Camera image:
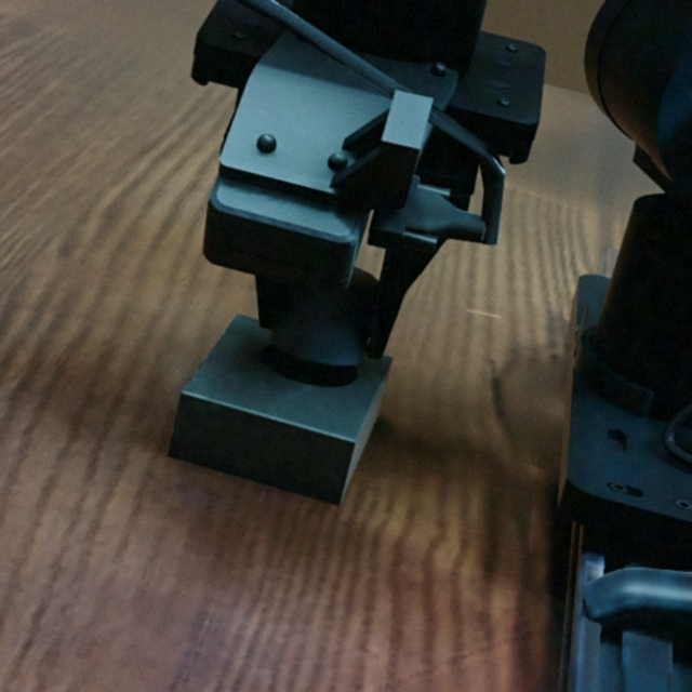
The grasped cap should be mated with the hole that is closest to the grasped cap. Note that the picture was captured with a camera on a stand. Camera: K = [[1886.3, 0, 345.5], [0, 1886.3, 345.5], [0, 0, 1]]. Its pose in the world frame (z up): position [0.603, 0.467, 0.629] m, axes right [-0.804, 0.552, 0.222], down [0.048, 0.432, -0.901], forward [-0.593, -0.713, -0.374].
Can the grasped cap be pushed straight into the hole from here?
No. Tilt the grasped cap's top 5 degrees toward the camera, pivoting on its leading end. Shift the grasped cap 1.0 mm left and 1.9 mm toward the camera. Then guide it straight in.
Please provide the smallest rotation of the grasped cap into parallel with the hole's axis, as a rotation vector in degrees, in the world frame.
[-4, 3, 0]
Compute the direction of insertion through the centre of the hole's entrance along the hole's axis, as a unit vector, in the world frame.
[0.00, 0.00, -1.00]
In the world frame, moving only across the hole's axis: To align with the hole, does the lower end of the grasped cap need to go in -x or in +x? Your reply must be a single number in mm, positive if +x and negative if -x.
1.9
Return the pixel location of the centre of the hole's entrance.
[309, 364]
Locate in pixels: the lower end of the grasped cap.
[316, 347]
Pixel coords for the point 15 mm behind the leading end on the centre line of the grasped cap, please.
[326, 304]
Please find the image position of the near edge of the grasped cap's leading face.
[313, 361]
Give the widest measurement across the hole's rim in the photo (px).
100 px
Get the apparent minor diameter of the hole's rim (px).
39 px
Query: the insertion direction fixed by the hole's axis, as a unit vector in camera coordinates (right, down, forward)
[-0.22, 0.90, 0.37]
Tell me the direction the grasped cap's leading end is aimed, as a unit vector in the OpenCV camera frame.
[-0.22, 0.93, 0.29]
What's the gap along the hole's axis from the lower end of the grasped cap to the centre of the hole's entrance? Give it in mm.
5.7 mm
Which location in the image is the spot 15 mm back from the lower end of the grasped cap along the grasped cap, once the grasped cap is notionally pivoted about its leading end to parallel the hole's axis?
[326, 305]
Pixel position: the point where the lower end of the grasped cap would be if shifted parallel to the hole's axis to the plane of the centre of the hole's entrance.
[312, 363]
